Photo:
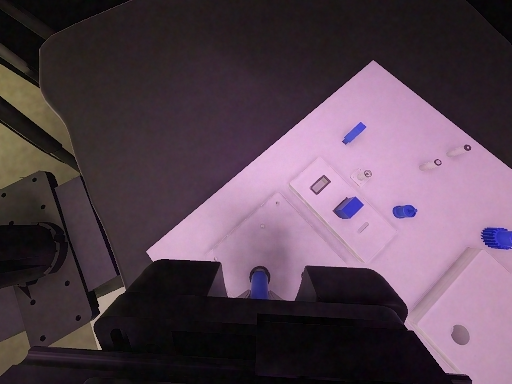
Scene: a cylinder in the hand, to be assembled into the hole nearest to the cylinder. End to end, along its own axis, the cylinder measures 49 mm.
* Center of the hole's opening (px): (259, 277)
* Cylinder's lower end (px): (259, 278)
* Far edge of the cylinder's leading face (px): (259, 286)
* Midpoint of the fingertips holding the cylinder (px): (258, 294)
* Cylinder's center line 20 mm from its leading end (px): (259, 289)
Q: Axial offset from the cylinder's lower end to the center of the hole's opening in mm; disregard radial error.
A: Hard to tell at this size: about 0 to 16 mm. A closer look would help.
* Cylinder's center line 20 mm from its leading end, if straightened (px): (259, 285)
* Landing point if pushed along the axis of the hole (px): (259, 277)
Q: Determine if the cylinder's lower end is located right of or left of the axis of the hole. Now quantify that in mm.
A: 0.2 mm left
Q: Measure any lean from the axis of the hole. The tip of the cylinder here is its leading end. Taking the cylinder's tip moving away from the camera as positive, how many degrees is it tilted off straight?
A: -10.6°
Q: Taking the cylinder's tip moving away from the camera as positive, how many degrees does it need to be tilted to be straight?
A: 10.6°
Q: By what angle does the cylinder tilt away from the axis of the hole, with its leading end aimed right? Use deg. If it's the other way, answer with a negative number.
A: +0.5
